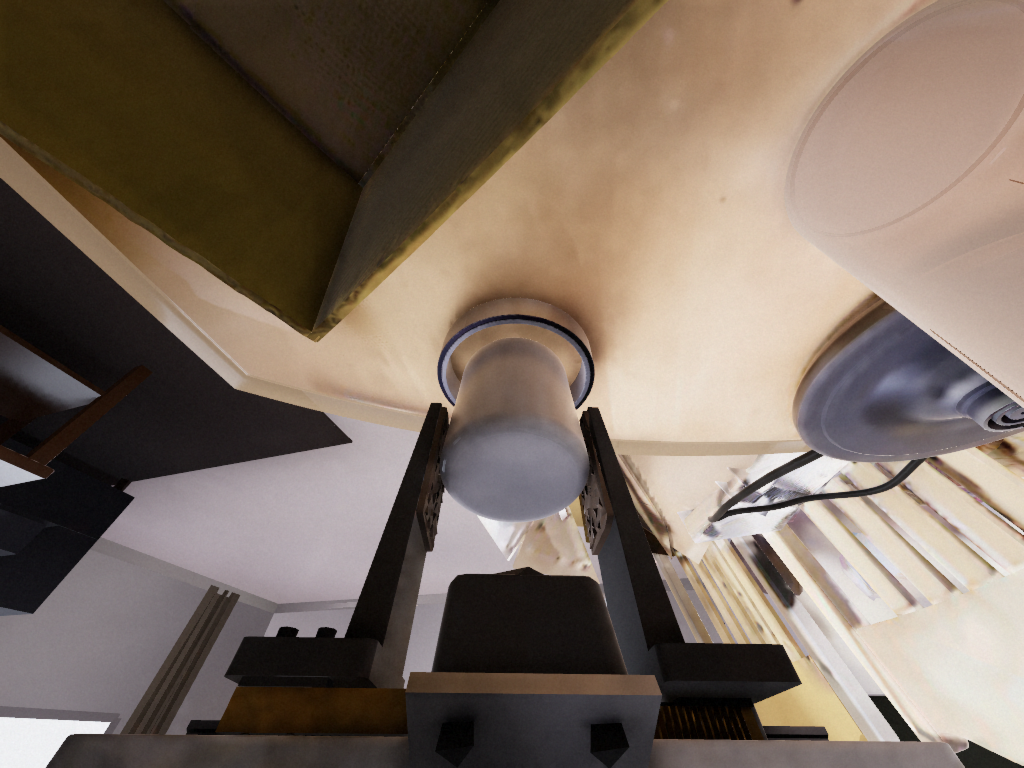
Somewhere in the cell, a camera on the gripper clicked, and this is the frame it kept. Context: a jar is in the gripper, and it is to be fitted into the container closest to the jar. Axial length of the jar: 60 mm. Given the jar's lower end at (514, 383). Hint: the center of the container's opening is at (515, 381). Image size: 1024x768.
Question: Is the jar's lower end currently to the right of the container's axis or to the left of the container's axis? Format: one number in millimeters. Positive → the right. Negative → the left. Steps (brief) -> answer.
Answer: Leading end at (514, 383), container at (515, 381)
Gap along the axis ≈ 7.3 mm
Pushed straight in, it lands at (514, 373)
Its miss has a component of 0.9 px to the left
Scale that way ≈ 1.98 px/mm
Offset = 0.9 / 1.98 = 0.5 mm
Answer: -0.5

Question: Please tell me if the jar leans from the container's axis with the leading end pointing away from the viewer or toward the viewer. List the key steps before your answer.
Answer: If it were straight, the jar would be seen about 44° from end-on
It's seen about 33° from end-on
Its tail end leans 44 - 33 = 11° toward the viewer, so its leading end points away from the viewer
Answer: Away

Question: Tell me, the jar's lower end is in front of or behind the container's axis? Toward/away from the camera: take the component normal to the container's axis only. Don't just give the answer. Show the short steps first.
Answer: Leading end at (514, 383), container at (515, 381)
Gap along the axis ≈ 7.3 mm
Pushed straight in, it lands at (514, 373)
Its miss has a component of 8.8 px toward the viewer
Scale that way ≈ 1.46 px/mm
Offset = 8.8 / 1.46 = 6.0 mm
Answer: In front

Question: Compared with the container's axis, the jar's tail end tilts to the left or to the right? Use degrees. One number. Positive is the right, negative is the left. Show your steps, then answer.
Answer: Leading end at (514, 383)
50 mm back along its center line: (514, 458)
If it were straight, that would be at (511, 474)
The difference has a component of 2.1 px to the right
At about 2.71 px/mm, that's 2.1 / 2.71 = 0.8 mm
Its tail end leans asin(0.8 / 50) = 1° that way, so its leading end points to the left
Answer: 1

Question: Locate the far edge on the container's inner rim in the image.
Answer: (514, 426)

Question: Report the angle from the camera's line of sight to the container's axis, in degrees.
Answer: 44

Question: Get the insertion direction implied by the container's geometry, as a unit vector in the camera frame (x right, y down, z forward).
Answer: [0.03, -0.69, 0.72]

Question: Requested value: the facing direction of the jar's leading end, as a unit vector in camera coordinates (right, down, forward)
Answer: [0.01, -0.55, 0.84]

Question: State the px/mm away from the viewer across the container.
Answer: 1.4

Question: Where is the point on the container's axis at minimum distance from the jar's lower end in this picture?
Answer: (515, 392)
